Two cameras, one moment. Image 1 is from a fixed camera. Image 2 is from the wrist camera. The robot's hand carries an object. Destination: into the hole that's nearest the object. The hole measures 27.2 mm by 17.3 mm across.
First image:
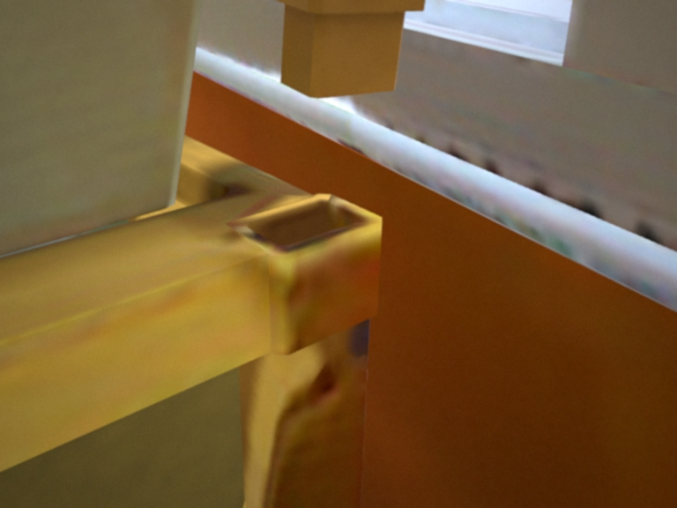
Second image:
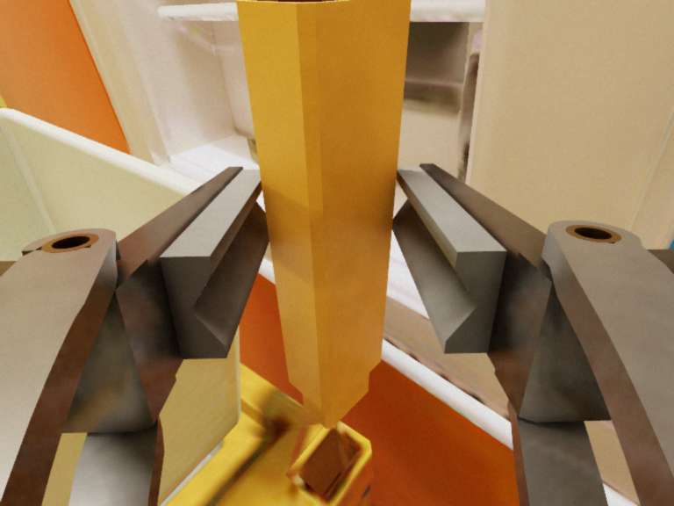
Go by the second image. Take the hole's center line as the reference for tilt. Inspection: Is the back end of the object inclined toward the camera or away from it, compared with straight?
The back end is inclined 2° toward the camera.

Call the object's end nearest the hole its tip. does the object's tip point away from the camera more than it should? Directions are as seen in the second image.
yes

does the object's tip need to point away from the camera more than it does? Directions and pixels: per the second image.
no

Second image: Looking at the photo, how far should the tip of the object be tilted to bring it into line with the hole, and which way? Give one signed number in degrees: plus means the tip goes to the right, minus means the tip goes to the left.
4°

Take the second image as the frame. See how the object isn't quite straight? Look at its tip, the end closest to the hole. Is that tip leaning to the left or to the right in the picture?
Left

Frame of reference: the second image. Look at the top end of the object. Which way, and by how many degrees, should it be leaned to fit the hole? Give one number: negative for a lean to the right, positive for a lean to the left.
+4°

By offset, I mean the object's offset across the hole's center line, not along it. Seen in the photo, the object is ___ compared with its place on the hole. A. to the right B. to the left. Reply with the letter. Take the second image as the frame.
A

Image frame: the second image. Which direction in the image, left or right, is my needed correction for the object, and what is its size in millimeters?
Left, 8.1 mm

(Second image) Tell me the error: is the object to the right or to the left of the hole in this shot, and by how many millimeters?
To the right, 8.1 millimeters

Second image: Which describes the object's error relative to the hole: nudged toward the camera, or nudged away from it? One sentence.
It's nudged away from the camera.

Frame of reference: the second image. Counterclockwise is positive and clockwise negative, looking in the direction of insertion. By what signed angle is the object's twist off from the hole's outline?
-5°

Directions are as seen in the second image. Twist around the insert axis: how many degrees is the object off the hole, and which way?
5°, clockwise
